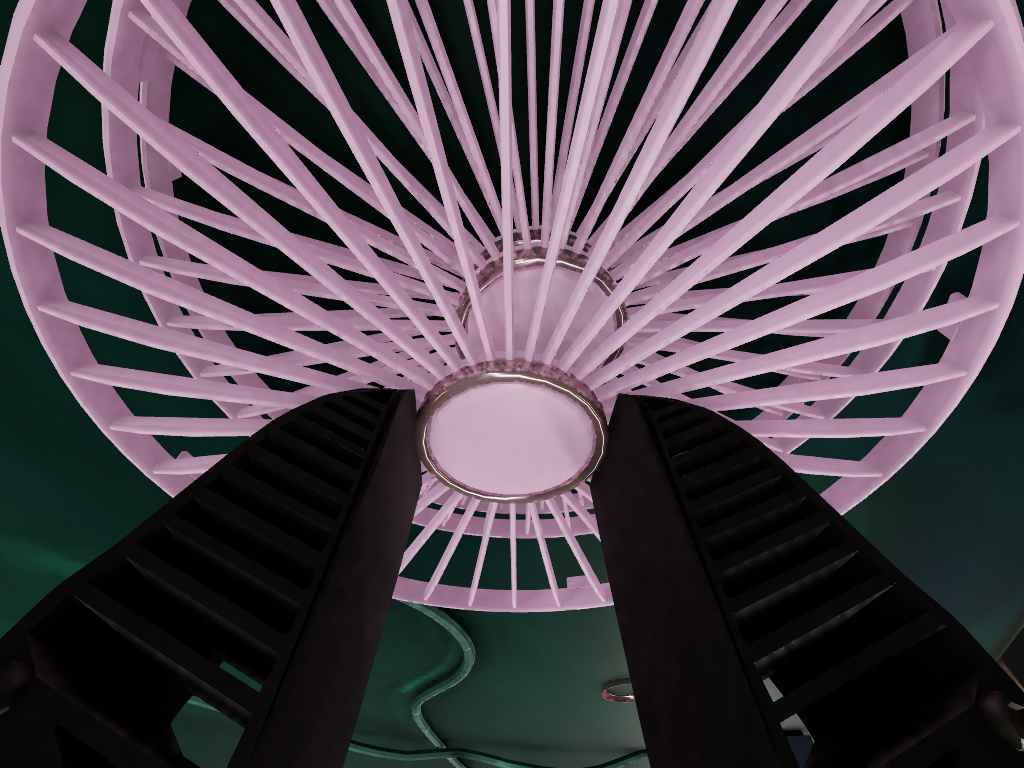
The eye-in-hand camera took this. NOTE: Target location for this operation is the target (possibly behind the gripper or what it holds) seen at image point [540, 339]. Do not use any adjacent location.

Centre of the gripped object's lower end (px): (512, 397)
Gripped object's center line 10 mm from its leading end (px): (511, 438)
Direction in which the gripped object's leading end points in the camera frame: [0.01, -0.64, 0.76]
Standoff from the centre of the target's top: 5.5 mm
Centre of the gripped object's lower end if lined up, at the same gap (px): (542, 357)
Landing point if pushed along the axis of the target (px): (511, 379)
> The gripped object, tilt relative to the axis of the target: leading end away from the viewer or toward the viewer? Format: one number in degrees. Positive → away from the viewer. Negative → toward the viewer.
-1
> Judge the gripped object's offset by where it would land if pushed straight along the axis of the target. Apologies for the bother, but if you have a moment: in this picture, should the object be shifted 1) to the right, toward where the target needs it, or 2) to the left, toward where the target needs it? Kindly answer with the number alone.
1
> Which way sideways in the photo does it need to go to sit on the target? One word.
right
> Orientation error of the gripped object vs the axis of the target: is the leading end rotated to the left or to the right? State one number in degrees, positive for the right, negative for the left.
2
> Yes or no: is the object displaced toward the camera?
No
